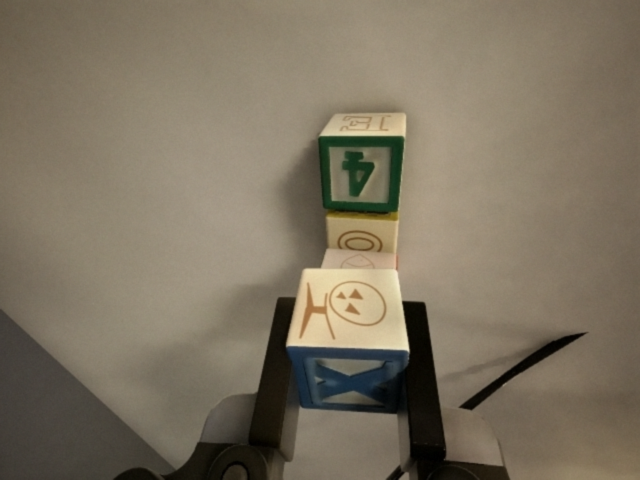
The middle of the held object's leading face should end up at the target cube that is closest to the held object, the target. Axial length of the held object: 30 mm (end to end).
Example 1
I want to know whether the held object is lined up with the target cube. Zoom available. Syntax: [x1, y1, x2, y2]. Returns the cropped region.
[190, 180, 480, 470]
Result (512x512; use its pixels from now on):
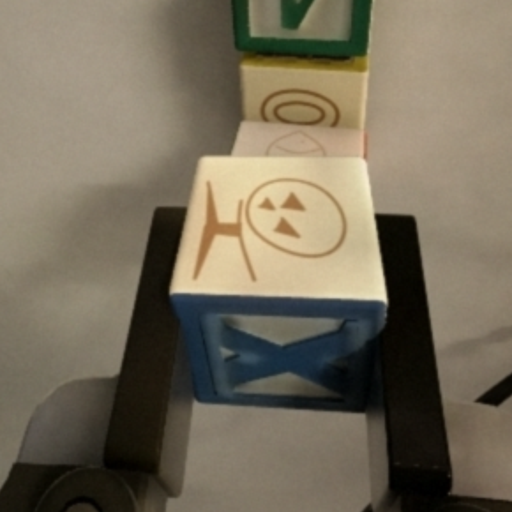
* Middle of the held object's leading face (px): [283, 212]
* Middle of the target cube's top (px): [301, 95]
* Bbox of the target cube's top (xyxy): [237, 63, 369, 126]
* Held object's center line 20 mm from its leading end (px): [280, 300]
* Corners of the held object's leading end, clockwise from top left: [198, 153], [366, 153], [359, 264], [215, 260]
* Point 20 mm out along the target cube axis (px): [290, 149]
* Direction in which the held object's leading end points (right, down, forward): [0.11, -0.57, 0.81]
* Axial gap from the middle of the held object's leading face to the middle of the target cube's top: 33.1 mm
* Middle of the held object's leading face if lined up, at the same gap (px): [281, 194]

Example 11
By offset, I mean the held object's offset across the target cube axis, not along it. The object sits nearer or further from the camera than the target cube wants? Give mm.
Further, 4.6 mm.

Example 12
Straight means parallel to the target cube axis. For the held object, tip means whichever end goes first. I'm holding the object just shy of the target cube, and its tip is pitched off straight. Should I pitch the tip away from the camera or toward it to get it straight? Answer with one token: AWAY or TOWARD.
TOWARD

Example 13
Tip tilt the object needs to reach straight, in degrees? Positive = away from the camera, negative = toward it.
-2°

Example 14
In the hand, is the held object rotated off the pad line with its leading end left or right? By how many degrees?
0°

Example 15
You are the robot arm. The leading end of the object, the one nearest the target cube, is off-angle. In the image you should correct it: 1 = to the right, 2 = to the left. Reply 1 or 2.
1

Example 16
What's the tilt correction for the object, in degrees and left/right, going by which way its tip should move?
6° right

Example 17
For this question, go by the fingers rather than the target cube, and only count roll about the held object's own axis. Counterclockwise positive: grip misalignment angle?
+2°

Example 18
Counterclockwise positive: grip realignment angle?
-2°

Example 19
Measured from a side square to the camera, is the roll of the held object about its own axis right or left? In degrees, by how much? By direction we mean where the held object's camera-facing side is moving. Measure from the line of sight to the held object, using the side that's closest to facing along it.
Left, 4°
